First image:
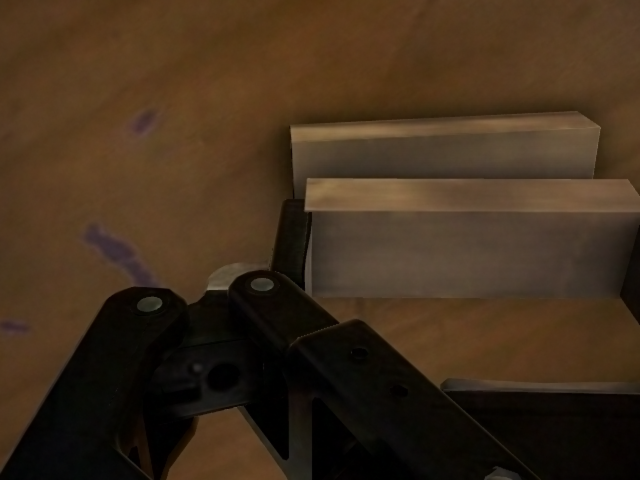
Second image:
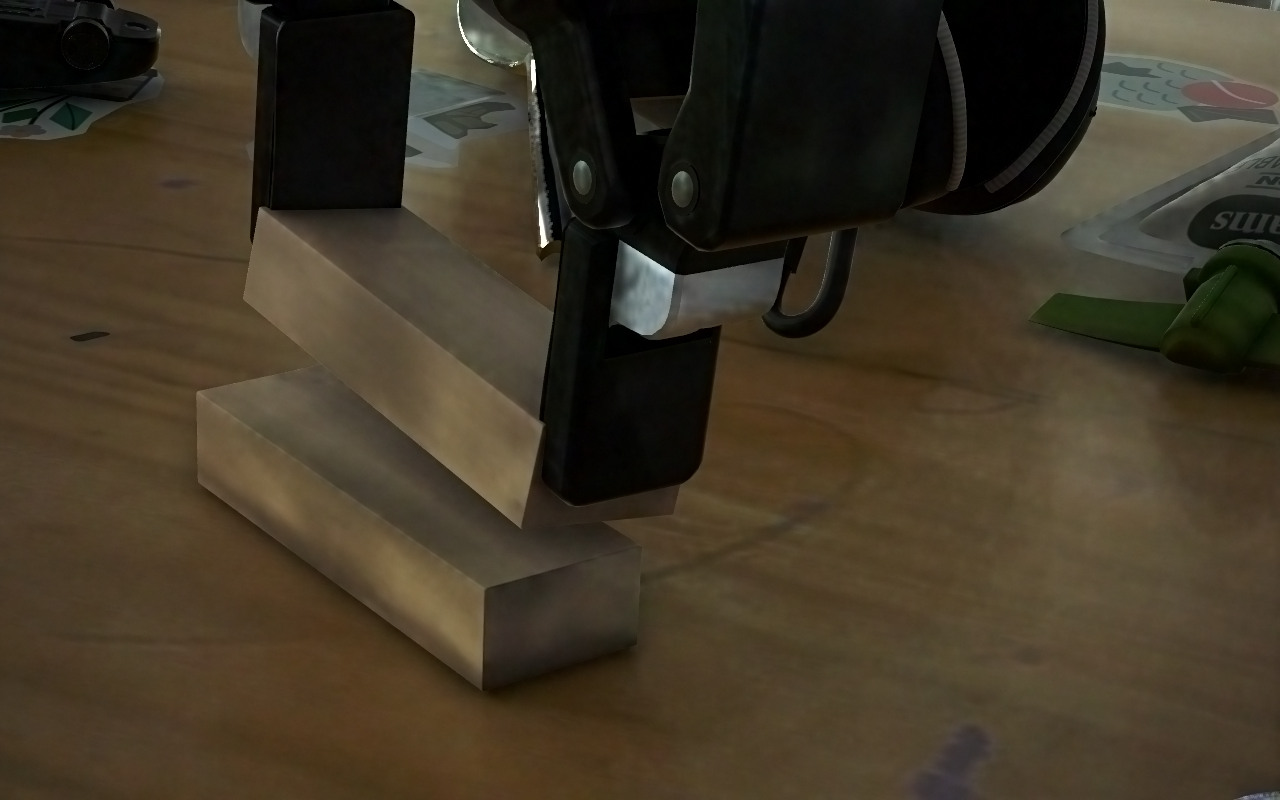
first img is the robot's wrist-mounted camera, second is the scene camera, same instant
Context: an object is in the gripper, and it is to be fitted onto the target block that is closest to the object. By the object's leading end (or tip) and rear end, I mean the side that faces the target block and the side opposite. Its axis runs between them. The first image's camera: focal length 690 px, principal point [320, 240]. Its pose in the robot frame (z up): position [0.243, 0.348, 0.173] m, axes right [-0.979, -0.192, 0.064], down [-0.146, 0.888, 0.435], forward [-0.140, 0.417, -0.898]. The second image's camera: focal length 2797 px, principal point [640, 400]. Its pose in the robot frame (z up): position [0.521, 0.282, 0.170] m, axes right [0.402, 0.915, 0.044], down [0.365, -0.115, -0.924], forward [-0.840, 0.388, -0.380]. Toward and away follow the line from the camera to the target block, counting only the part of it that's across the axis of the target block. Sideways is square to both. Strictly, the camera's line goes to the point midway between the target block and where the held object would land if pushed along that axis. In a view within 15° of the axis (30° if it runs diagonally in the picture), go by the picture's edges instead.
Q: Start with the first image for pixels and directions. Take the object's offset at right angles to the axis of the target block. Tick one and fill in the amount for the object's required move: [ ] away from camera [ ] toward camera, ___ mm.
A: Toward camera, 8.5 mm
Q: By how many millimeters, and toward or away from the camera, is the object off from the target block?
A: 8.5 mm away from the camera.
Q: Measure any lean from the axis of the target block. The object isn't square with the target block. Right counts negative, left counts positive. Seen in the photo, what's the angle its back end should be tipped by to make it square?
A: -9°
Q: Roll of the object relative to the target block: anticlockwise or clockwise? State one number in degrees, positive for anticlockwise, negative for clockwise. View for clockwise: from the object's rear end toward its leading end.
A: -1
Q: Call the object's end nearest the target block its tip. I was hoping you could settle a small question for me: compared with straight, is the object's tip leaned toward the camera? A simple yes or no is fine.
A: Yes
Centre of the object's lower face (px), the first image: [460, 222]
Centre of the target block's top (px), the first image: [445, 181]
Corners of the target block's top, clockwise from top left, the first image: [289, 140], [602, 125], [588, 220], [294, 235]
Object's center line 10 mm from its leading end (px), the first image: [467, 245]
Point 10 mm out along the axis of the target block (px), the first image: [454, 197]
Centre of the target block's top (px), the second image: [407, 463]
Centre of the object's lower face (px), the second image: [447, 402]
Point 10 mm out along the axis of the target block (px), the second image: [408, 396]
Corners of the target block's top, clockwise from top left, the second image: [192, 390], [343, 358], [646, 545], [484, 590]
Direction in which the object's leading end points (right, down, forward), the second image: [-0.21, 0.91, 0.36]
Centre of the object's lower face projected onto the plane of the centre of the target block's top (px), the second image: [446, 444]
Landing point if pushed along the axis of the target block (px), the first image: [454, 211]
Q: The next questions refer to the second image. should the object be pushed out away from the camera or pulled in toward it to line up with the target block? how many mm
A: pulled in toward the camera, 6.8 mm
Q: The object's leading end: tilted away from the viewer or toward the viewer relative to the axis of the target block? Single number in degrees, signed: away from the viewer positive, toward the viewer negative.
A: 0
